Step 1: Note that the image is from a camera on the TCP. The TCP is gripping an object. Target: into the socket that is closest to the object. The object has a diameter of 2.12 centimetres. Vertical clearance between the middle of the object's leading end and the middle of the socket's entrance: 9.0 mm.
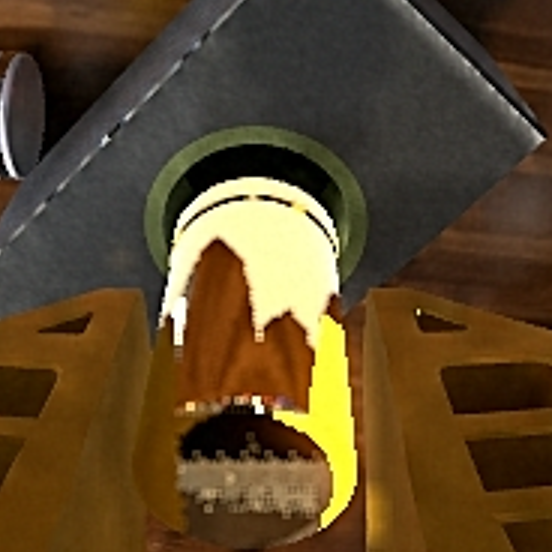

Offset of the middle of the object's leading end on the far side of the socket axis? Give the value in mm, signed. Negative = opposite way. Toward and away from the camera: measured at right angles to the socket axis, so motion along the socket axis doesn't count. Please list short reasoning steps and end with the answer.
Leading end at (255, 249), socket at (255, 228)
Gap along the axis ≈ 9.0 mm
Pushed straight in, it lands at (256, 216)
Its miss has a component of 12.1 px toward the camera
Scale that way ≈ 6.19 px/mm
Offset = 12.1 / 6.19 = 2.0 mm
So: -2.0
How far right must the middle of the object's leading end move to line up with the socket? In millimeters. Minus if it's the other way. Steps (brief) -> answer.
Leading end at (255, 249), socket at (255, 228)
Gap along the axis ≈ 9.0 mm
Pushed straight in, it lands at (256, 216)
Its miss has a component of 0.2 px right
Scale that way ≈ 7.18 px/mm
Offset = 0.2 / 7.18 = 0.0 mm
So: 0.0
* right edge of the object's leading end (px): (337, 252)
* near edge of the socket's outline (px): (258, 143)
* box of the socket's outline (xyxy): [163, 143, 349, 304]
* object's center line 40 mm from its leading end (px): (245, 476)
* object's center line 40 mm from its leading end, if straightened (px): (248, 473)
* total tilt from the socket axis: 1°
